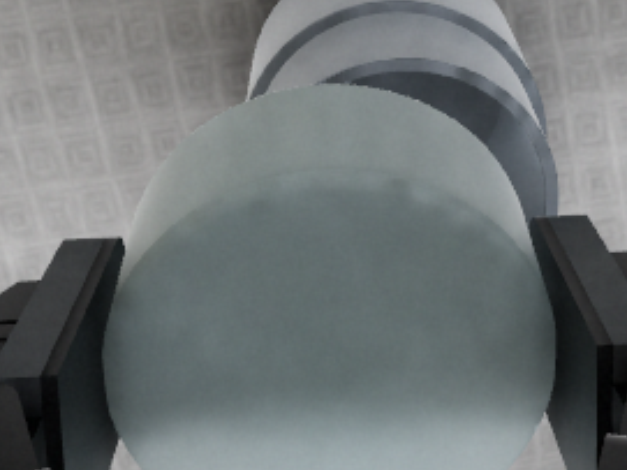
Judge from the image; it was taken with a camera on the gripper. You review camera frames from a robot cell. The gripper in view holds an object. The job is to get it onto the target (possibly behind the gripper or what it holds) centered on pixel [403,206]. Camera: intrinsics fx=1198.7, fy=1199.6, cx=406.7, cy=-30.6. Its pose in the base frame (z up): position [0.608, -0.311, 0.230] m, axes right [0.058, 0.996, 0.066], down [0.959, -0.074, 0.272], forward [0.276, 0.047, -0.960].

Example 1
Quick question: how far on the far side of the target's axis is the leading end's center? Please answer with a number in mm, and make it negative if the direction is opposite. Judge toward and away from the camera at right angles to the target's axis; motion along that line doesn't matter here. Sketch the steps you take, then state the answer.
Leading end at [330, 262], target at [403, 206]
Gap along the axis ≈ 15.5 mm
Pushed straight on, it lands at [329, 207]
Its miss has a component of 5.3 px nearer to the camera
Scale that way ≈ 6.37 px/mm
Offset = 5.3 / 6.37 = 0.8 mm
=> -0.8

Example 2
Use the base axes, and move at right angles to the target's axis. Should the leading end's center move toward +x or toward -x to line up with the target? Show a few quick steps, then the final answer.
Move to the right ≈ 10.5 mm, along [0.00, 1.00, 0.00]
Move further from the camera ≈ 0.8 mm, along [1.00, 0.00, 0.00]
x: 10.5 × 0.0 + 0.8 × 1.0 = 0.8 mm
=> +x

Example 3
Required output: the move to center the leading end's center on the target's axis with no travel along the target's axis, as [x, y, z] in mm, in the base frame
[0.9, 10.5, 0.0]

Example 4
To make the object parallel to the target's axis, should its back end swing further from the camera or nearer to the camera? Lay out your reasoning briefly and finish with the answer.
Leading end at [330, 262]
20 mm back along its center line: [332, 363]
If it were straight, that would be at [331, 351]
The difference has a component of 13.0 px further from the camera
At about 7.66 px/mm, that's 13.0 / 7.66 = 1.7 mm
Its back end leans asin(1.7 / 20) = 5° that way, so its leading end points nearer to the camera
=> Nearer

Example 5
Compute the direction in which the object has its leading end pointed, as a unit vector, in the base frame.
[-0.09, 0.00, -1.00]

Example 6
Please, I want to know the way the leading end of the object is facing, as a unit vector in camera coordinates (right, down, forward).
[-0.07, -0.35, 0.93]
